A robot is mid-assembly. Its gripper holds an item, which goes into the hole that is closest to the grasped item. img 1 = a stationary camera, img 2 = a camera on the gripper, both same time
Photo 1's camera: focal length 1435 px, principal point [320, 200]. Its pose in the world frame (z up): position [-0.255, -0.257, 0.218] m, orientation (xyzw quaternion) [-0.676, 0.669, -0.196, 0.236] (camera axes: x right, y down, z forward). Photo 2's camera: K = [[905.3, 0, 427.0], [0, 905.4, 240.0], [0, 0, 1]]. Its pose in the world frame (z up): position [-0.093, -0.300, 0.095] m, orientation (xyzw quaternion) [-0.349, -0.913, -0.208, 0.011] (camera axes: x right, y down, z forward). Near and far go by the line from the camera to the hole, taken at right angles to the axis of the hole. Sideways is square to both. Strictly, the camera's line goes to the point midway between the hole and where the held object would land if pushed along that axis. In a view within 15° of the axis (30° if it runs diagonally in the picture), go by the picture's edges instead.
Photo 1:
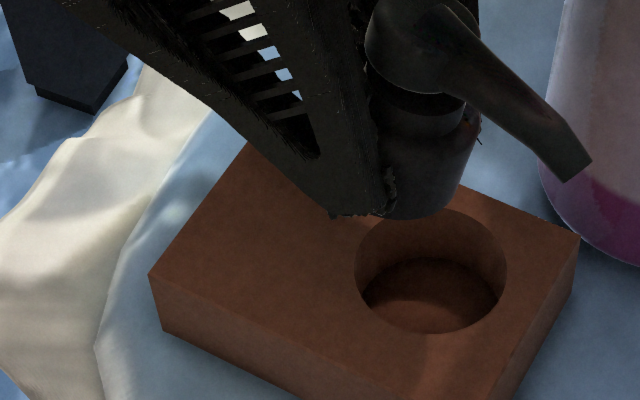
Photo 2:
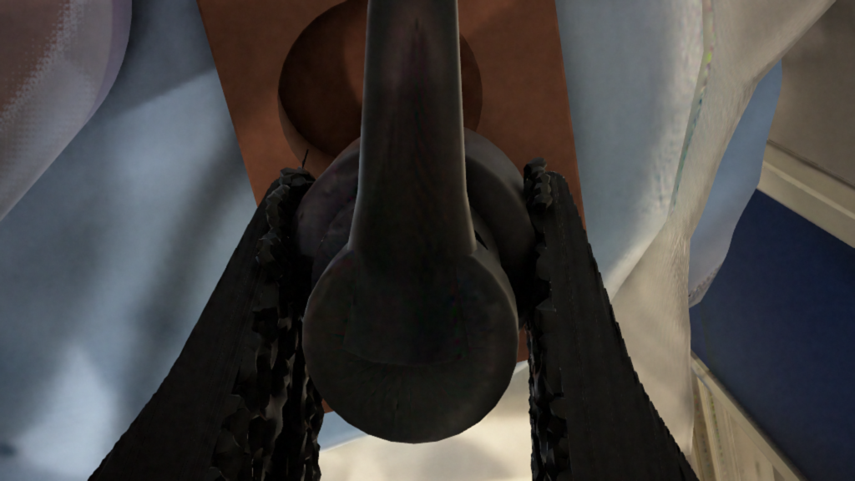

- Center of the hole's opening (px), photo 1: [430, 268]
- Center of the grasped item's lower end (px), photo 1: [385, 163]
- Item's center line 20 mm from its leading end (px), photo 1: [410, 95]
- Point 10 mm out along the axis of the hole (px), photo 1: [430, 242]
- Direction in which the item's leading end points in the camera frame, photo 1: [-0.21, 0.64, 0.74]
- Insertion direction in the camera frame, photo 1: [0.05, 0.58, 0.81]
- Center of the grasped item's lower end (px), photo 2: [423, 233]
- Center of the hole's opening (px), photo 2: [381, 101]
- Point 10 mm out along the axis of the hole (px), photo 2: [389, 117]
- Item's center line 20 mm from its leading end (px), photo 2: [409, 276]
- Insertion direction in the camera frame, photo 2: [-0.17, -0.37, 0.91]
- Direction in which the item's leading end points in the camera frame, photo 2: [0.07, -0.25, 0.97]
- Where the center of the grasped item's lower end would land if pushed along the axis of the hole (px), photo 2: [393, 164]
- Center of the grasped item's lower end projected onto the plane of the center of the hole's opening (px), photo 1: [387, 247]

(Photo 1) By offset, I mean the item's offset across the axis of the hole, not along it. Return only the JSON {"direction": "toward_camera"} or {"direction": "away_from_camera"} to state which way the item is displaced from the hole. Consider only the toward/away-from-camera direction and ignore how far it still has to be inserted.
{"direction": "away_from_camera"}

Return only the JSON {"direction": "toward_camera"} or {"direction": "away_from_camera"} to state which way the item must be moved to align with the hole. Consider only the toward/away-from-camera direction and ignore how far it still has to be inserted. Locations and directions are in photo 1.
{"direction": "toward_camera"}

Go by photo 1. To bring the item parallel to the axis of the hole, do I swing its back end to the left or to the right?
Left

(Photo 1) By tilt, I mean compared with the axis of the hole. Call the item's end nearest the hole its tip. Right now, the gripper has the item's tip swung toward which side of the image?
Left
